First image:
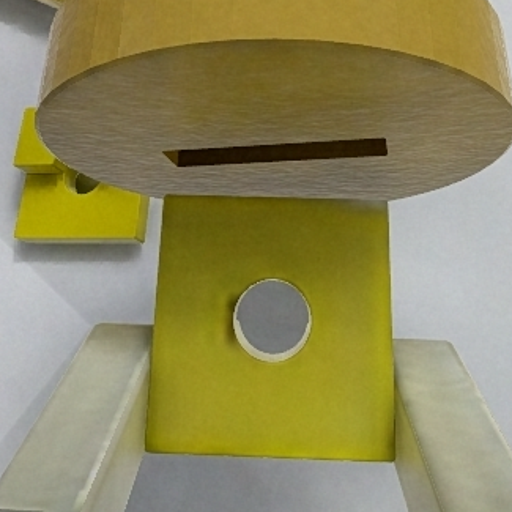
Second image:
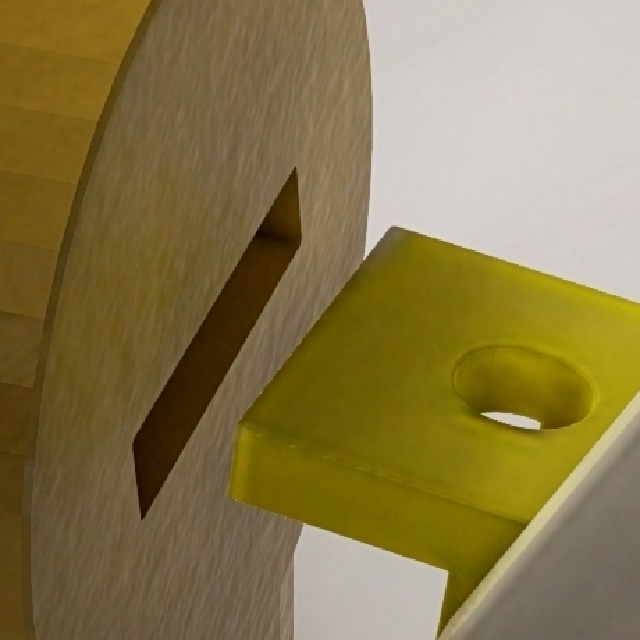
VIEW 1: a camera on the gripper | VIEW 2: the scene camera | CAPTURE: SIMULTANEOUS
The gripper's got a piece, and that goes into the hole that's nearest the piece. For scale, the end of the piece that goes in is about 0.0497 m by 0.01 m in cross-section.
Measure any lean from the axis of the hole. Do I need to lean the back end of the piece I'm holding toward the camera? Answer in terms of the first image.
Yes.
